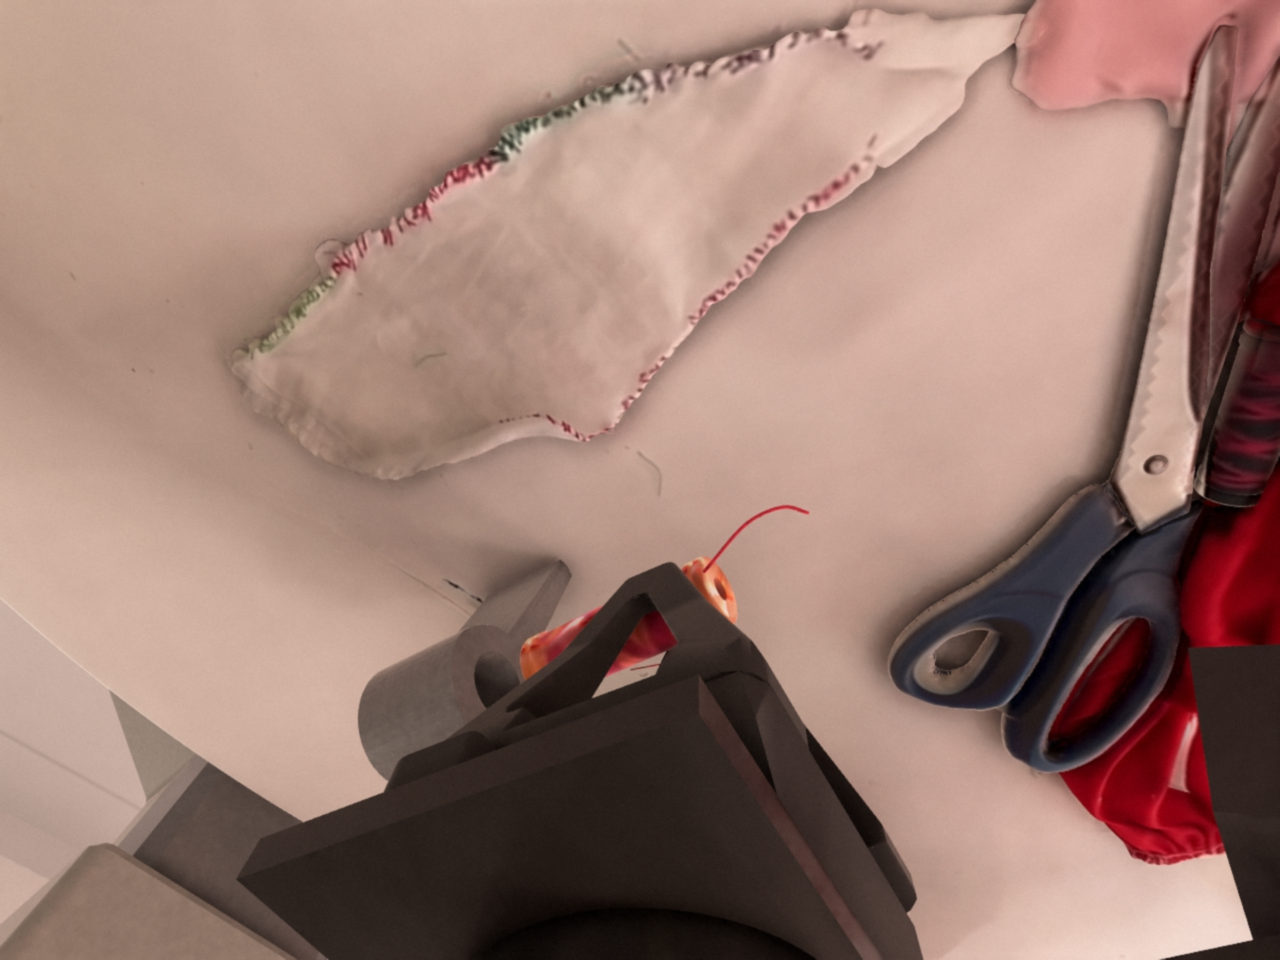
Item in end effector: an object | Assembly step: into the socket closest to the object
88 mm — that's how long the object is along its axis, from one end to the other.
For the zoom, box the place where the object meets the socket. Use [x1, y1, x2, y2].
[360, 490, 740, 870]
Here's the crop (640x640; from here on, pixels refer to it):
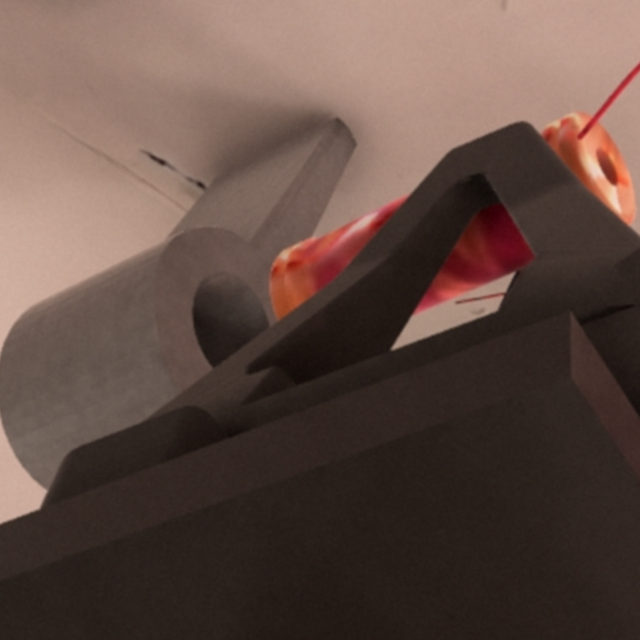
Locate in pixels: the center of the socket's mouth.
[234, 328]
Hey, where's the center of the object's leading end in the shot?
[303, 303]
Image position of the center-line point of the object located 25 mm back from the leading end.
[422, 249]
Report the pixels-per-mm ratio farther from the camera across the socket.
3.6
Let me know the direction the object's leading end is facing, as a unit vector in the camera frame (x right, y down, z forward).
[-0.82, 0.44, 0.36]
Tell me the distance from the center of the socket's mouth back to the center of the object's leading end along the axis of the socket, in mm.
18.0
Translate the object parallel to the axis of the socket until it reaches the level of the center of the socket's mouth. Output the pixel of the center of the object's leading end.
[223, 338]
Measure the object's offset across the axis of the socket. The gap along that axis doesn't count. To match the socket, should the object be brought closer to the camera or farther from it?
Farther
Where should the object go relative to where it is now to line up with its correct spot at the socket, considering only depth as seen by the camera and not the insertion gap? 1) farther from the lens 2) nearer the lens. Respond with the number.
1
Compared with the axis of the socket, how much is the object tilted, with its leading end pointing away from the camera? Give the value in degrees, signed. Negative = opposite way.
0
